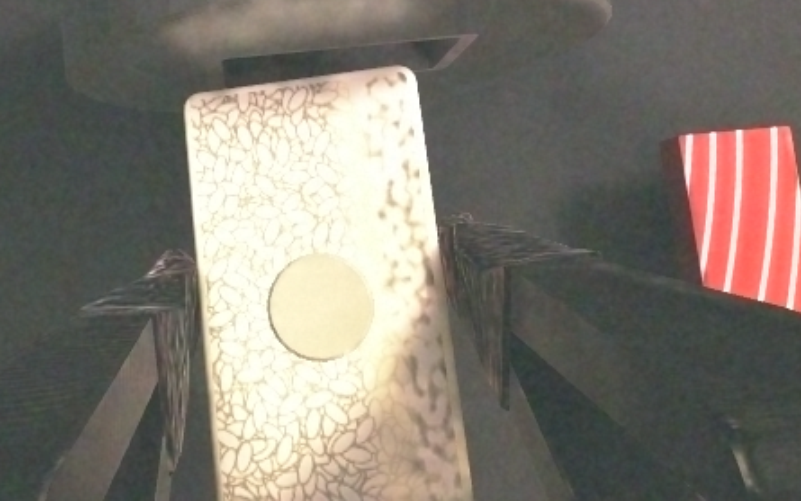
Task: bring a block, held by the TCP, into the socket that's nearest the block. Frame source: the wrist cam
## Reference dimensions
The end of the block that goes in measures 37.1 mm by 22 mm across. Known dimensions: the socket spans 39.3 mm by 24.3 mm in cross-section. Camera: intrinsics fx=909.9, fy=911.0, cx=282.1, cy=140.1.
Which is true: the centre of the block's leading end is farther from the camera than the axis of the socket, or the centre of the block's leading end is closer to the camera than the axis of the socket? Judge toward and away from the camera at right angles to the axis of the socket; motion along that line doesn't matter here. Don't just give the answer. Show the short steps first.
Leading end at (303, 94), socket at (335, 64)
Gap along the axis ≈ 5.7 mm
Pushed straight in, it lands at (299, 61)
Its miss has a component of 6.8 px closer to the camera
Scale that way ≈ 1.22 px/mm
Offset = 6.8 / 1.22 = 5.6 mm
=> Closer
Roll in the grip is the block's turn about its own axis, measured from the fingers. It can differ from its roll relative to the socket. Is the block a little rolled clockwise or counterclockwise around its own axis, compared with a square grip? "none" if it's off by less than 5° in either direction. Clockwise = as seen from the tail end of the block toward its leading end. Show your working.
Across its leading end, its midline runs from (197, 109) to (411, 79)
Square in the fingers, that would run from (195, 105) to (410, 83)
So it's rolled about 8° counterclockwise
=> Counterclockwise
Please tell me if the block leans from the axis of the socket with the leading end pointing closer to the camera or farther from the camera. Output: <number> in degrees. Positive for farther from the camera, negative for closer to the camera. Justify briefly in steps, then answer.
Leading end at (303, 94)
50 mm back along its center line: (337, 402)
If it were straight, that would be at (336, 399)
The difference has a component of 4.3 px closer to the camera
At about 1.0 px/mm, that's 4.3 / 1.0 = 4.3 mm
Its tail end leans asin(4.3 / 50) = 5° that way, so its leading end points farther from the camera
=> 5
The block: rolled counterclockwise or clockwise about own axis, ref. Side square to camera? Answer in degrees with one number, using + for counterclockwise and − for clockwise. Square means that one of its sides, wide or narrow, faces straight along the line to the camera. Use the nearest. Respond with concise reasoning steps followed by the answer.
Across its leading end, its midline runs from (197, 109) to (411, 79)
Square to the camera, that would run from (196, 106) to (410, 82)
So it's rolled about 5° counterclockwise
=> 5
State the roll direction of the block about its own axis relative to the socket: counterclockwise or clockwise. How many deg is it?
Counterclockwise, 9°
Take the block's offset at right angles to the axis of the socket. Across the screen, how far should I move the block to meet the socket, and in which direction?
6.1 mm to the right
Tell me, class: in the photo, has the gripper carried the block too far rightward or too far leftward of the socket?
It has carried it too far leftward.
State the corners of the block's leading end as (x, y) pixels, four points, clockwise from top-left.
(182, 92), (411, 60), (411, 96), (211, 123)
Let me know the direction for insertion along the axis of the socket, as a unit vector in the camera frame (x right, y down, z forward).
[-0.10, -0.99, 0.13]
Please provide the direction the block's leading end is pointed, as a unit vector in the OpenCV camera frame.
[-0.10, -0.97, 0.22]
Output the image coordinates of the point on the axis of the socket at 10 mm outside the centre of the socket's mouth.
(341, 120)
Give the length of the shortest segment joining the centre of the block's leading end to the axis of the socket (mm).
8.2 mm
